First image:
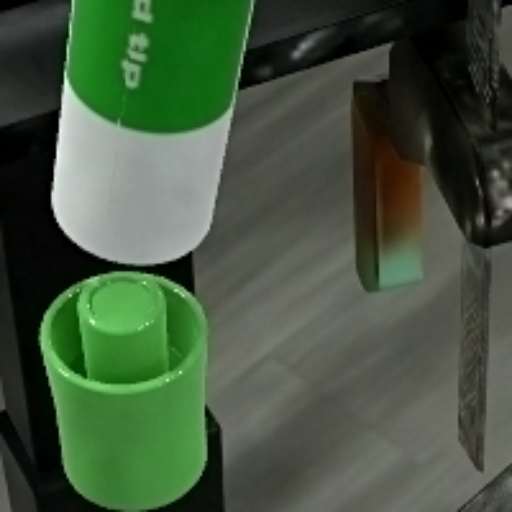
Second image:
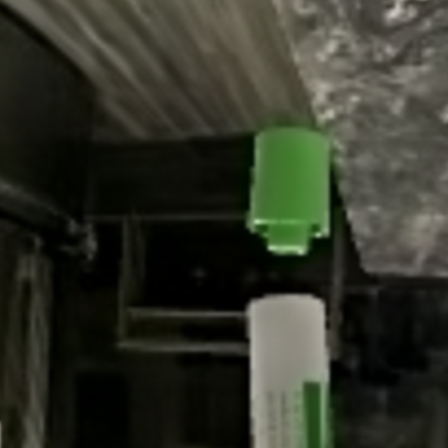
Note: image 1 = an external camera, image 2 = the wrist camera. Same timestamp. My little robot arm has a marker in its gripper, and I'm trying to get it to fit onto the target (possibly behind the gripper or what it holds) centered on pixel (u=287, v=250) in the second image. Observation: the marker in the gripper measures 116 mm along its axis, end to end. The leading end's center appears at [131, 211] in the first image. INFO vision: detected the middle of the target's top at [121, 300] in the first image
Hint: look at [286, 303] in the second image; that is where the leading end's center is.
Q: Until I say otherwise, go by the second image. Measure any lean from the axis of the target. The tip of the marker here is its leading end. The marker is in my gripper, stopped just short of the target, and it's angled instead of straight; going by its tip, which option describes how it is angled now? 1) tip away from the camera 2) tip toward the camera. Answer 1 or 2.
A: 1
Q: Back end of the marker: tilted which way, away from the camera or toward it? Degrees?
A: Toward the camera, 7°
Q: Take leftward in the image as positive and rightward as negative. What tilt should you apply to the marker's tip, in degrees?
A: -6°
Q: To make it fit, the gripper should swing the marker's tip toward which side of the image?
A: Right
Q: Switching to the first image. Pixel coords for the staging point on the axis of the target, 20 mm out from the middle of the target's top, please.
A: [110, 164]
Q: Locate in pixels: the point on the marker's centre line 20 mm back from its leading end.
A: [153, 67]
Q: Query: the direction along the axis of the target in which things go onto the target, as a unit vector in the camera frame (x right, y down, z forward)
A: [-0.05, 0.64, 0.77]
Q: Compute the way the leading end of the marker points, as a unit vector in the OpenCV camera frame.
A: [-0.20, 0.63, 0.75]
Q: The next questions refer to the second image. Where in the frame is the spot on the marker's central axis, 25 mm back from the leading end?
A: [291, 414]
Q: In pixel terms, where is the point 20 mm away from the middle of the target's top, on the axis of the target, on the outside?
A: [283, 336]
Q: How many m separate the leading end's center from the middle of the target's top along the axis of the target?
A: 0.0125 m
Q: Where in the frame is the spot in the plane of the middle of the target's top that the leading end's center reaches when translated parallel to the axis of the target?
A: [288, 248]
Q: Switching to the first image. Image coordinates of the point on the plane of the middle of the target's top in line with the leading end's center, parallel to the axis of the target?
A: [137, 293]
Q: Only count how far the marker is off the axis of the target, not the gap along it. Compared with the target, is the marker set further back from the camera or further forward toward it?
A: Further back
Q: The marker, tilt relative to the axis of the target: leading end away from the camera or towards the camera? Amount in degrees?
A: away, 1°
